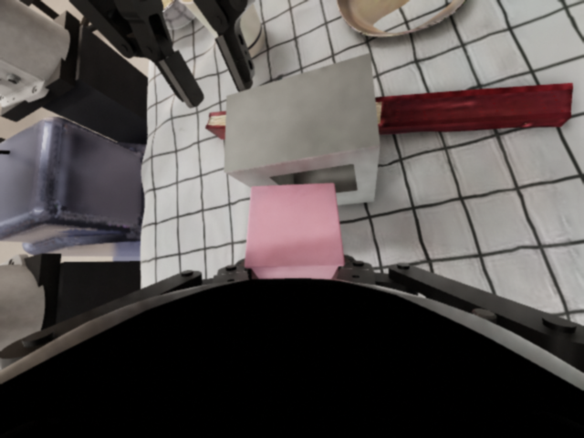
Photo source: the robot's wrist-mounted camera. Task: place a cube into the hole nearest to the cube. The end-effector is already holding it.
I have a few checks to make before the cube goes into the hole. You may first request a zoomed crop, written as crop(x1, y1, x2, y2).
crop(140, 90, 360, 310)
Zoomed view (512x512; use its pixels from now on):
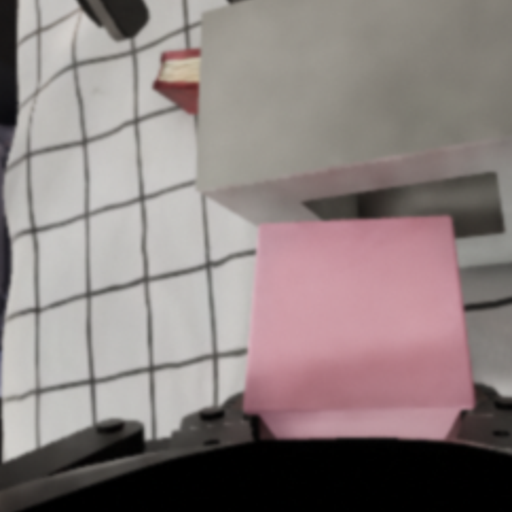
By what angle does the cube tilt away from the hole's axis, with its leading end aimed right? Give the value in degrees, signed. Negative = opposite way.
-1.0
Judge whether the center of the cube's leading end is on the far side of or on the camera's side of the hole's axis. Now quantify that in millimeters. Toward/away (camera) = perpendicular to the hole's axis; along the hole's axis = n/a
camera's side, 2 mm
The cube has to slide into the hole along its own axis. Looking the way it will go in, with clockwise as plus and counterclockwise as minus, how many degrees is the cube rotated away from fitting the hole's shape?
+17.1°
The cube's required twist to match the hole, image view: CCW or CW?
CCW
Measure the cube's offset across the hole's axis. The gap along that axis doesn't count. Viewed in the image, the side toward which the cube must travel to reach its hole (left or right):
Right
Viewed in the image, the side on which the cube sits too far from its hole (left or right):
Left
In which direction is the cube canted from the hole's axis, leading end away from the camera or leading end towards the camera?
away
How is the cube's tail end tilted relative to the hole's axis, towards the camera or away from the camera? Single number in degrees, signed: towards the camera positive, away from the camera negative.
17.5
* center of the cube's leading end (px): (357, 267)
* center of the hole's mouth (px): (413, 218)
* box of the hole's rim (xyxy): [299, 171, 505, 250]
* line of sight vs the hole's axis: 70.9°
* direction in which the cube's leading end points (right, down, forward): [-0.02, -0.88, 0.47]
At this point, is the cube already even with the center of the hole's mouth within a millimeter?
no
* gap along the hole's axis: 15 mm
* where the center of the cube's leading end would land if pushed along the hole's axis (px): (356, 219)
